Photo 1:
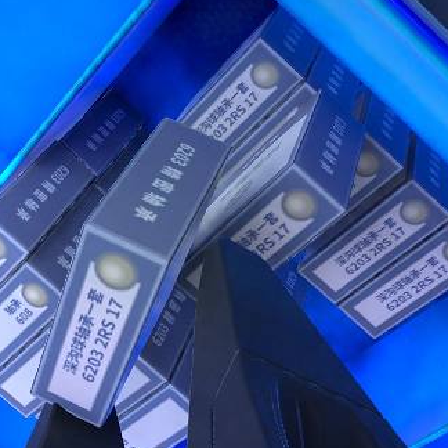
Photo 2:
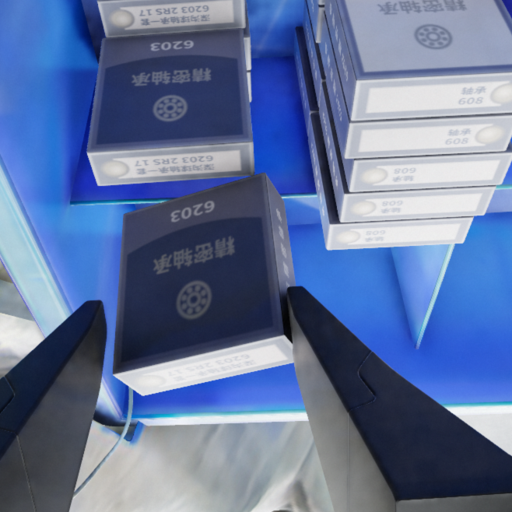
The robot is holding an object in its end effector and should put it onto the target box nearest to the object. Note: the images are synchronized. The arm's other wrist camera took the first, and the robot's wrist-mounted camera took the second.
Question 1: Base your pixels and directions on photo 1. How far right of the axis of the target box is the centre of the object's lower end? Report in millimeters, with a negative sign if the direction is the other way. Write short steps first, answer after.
Leading end at [167, 211], target box at [225, 114]
Gap along the axis ≈ 47.0 mm
Pushed straight on, it lands at [218, 130]
Its miss has a component of 7.3 px left
Scale that way ≈ 3.57 px/mm
Offset = 7.3 / 3.57 = 2.0 mm
So: -2.0
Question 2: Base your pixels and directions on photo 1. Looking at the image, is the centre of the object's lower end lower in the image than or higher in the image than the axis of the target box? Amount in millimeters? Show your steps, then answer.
Leading end at [167, 211], target box at [225, 114]
Gap along the axis ≈ 47.0 mm
Pushed straight on, it lands at [218, 130]
Its miss has a component of 16.6 px down in the image
Scale that way ≈ 3.37 px/mm
Offset = 16.6 / 3.37 = 4.9 mm
So: Lower, 4.9 mm
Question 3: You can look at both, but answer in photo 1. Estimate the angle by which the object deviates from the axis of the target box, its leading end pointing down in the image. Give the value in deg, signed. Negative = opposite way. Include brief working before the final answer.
Leading end at [167, 211]
30 mm back along its center line: [122, 286]
If it were straight, that would be at [121, 284]
The difference has a component of 2.2 px down in the image
At about 4.17 px/mm, that's 2.2 / 4.17 = 0.5 mm
Its rear end leans asin(0.5 / 30) = 1° that way, so its leading end points up in the image
So: -1
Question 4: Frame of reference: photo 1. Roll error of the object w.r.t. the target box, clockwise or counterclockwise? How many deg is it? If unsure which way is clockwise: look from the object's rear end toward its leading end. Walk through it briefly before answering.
Across its leading end, its midline runs from [135, 196] to [199, 226]
Matched to the target box, that would run from [140, 188] to [193, 234]
So it's rolled about 20° counterclockwise
So: Counterclockwise, 20 deg
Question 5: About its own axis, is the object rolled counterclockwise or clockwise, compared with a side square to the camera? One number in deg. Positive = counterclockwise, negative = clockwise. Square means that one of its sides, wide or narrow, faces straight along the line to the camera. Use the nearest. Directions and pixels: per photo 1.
8
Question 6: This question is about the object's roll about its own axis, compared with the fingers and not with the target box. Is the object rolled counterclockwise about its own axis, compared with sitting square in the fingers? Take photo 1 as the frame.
Yes
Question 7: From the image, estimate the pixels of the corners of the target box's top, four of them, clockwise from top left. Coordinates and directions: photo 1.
[259, 35], [305, 79], [196, 184], [154, 146]
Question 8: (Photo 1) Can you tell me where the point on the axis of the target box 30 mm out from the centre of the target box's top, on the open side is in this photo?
[196, 161]
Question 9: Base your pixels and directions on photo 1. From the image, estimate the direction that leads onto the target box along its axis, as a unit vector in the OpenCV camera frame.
[0.29, -0.48, 0.82]
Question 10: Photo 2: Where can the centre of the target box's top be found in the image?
[186, 92]
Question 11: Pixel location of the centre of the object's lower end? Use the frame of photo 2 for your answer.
[203, 206]
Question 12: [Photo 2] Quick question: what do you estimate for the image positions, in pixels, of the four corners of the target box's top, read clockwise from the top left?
[117, 80], [251, 71], [252, 103], [125, 112]
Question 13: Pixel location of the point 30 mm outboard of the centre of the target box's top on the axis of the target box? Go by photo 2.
[186, 163]
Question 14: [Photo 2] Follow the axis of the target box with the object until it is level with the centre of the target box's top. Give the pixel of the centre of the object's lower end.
[200, 88]
